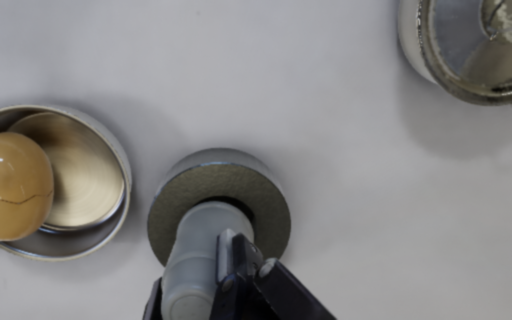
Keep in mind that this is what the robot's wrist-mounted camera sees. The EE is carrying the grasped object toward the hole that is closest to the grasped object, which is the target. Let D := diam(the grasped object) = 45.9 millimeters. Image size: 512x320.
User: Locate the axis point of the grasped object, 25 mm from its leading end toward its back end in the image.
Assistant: [209, 257]
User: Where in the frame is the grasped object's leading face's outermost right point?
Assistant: [253, 238]
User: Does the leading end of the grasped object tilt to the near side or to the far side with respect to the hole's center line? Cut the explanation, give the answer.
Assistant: far side
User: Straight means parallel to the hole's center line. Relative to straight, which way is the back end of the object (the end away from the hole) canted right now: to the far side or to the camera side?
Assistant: Camera side
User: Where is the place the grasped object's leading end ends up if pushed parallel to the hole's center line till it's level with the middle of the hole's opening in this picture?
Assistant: [216, 230]
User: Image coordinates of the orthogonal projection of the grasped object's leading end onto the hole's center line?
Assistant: [220, 235]
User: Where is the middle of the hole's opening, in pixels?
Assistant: [220, 229]
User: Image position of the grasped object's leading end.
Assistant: [215, 235]
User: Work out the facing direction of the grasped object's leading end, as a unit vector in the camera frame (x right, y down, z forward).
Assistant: [0.03, -0.27, 0.96]
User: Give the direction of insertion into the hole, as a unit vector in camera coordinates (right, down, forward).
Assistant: [-0.08, -0.33, 0.94]
